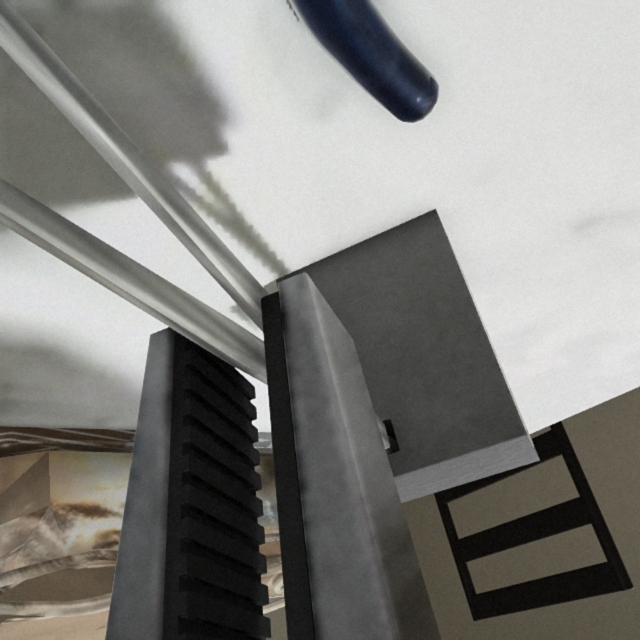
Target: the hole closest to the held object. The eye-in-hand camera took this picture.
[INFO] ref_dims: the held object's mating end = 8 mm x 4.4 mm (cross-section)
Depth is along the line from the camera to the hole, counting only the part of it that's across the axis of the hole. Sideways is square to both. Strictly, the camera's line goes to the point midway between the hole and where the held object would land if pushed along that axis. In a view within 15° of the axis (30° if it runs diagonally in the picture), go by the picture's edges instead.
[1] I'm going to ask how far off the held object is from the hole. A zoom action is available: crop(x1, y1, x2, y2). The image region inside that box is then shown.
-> crop(330, 380, 430, 480)
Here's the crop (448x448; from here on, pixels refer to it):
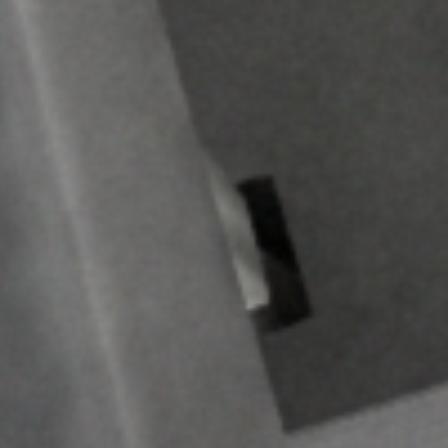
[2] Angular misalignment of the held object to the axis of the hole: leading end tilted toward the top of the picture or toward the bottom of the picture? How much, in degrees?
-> Down, 3 degrees
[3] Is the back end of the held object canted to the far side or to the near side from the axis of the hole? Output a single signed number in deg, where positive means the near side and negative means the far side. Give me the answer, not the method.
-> -3
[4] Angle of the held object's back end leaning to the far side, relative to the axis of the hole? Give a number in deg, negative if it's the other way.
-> 3
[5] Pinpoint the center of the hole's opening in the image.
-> (249, 258)
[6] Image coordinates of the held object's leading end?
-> (236, 258)
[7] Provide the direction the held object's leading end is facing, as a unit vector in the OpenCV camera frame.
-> [0.41, 0.42, 0.81]
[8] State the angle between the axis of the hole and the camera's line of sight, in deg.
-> 20 degrees
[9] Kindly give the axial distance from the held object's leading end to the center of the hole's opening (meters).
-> 0.0024 m
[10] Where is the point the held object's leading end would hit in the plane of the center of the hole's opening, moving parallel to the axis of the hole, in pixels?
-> (249, 265)
